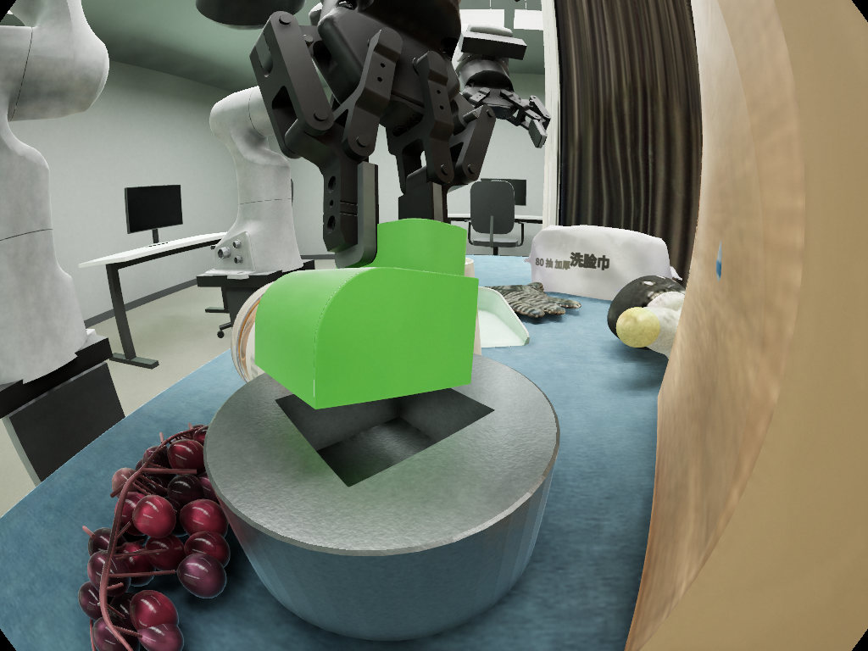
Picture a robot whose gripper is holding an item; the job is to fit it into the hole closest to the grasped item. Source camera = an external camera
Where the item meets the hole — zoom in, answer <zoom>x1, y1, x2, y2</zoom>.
<zoom>180, 200, 600, 620</zoom>
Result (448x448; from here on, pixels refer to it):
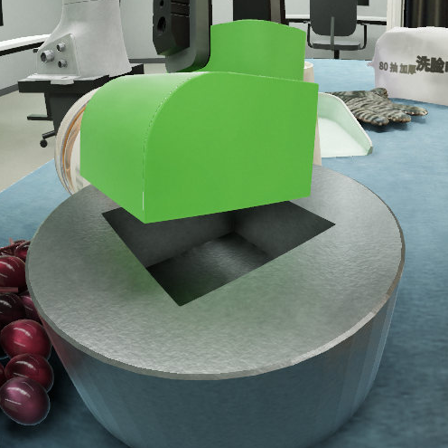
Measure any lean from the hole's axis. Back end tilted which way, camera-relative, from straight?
Away from the camera.
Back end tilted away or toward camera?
away
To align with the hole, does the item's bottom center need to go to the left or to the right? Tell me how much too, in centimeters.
0.74 cm right
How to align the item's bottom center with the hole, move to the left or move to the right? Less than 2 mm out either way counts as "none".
Right
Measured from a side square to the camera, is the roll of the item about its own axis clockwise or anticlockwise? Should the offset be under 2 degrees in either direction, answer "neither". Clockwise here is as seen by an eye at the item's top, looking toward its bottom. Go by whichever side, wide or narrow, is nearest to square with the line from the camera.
Anticlockwise
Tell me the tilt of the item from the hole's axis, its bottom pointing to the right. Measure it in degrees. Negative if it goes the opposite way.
-7
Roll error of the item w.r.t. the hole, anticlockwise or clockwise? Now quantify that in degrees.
1 degree anticlockwise
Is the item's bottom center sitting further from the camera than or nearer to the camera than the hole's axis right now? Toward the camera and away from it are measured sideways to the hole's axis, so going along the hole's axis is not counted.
Further
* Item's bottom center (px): (187,186)
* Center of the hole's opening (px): (211,221)
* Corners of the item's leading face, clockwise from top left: (79,174), (210,166), (310,196), (145,223)
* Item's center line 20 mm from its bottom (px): (189,129)
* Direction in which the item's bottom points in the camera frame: [-0.07, 0.99, 0.09]
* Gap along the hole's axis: 1.25 cm
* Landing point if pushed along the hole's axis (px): (190,217)
